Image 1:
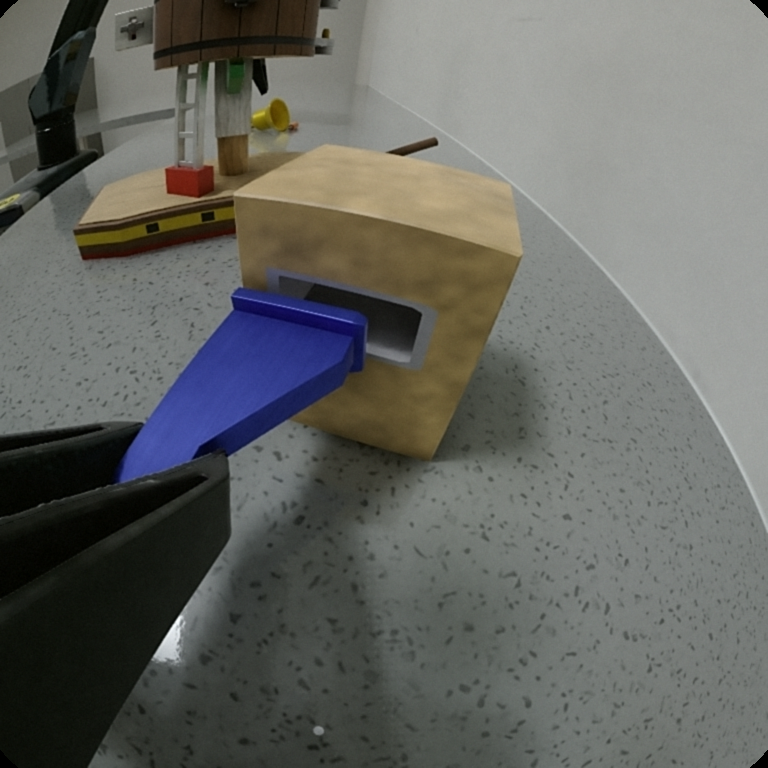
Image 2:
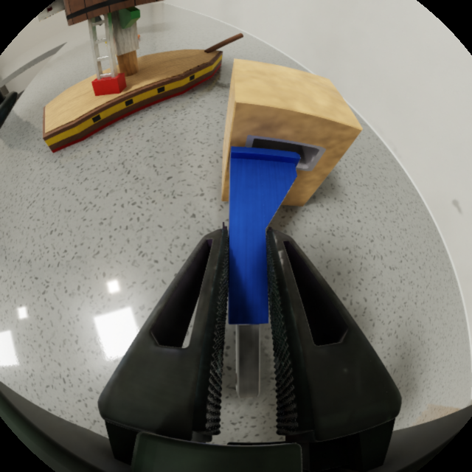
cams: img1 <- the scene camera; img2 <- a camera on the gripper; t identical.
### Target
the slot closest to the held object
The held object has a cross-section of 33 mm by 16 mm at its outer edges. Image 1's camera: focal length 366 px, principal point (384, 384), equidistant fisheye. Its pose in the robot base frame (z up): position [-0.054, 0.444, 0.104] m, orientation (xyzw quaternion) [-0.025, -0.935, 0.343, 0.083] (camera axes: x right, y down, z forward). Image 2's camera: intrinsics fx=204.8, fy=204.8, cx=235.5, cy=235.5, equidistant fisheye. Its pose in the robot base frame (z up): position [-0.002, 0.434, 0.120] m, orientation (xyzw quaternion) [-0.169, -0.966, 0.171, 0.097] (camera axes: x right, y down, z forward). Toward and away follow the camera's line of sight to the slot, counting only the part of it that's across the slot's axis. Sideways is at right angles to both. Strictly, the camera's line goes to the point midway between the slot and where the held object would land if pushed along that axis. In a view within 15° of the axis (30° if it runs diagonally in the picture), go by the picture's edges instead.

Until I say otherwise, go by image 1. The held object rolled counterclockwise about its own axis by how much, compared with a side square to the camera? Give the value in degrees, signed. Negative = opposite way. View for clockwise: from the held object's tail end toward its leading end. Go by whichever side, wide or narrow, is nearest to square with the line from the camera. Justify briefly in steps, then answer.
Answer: Across its leading end, its midline runs from (243, 311) to (367, 340)
Square to the camera, that would run from (245, 287) to (358, 362)
So it's rolled about 29° counterclockwise
Answer: 29
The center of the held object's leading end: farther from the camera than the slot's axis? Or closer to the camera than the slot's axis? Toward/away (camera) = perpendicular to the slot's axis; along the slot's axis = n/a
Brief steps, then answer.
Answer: Image 1: leading end at (301, 324), slot at (345, 320)
Image 2: leading end at (263, 159), slot at (283, 154)
Let g be the gap along the axis, d the offset away from image 1's camera, and s the offset to the right in image 1
s ≈ -8.2 mm
In image 1 it looks 5.9 mm out along the axis: 0.67 g + 0.74 d + 0.05 s = 5.9
In image 2 it looks -10.3 mm across the axis (right is positive): -0.75 d + 0.67 s = -10.3
Solving: g = 2.3 mm, d = 6.4 mm
Answer: Farther
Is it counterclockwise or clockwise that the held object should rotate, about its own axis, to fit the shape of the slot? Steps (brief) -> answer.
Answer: Across its leading end, its midline runs from (243, 311) to (367, 340)
Matched to the slot, that would run from (243, 309) to (367, 343)
So it's rolled about 3° counterclockwise
Answer: Clockwise
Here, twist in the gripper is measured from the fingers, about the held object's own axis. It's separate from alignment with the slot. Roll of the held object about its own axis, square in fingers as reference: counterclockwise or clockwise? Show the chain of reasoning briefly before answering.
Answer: Across its leading end, its midline runs from (243, 311) to (367, 340)
Square in the fingers, that would run from (245, 318) to (367, 334)
So it's rolled about 7° clockwise
Answer: Clockwise
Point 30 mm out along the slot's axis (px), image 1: (292, 420)
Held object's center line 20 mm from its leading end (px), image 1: (262, 385)
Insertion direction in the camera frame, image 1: [0.25, -0.71, 0.66]
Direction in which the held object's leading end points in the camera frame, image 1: [0.26, -0.72, 0.64]
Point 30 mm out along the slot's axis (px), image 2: (293, 206)
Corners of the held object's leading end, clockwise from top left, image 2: (231, 145), (300, 152), (290, 172), (229, 167)
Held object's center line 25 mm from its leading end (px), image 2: (267, 203)
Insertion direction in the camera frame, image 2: [-0.02, -0.93, 0.36]
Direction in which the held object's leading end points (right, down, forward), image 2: [0.00, -0.94, 0.35]
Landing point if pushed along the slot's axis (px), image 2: (263, 156)
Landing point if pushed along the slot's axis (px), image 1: (305, 319)
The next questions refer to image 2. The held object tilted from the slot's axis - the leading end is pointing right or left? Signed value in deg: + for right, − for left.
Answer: 1
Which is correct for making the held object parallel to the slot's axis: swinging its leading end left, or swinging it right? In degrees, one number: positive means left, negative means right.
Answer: 1
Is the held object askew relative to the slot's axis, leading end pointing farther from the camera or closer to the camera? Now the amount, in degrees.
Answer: 1° closer
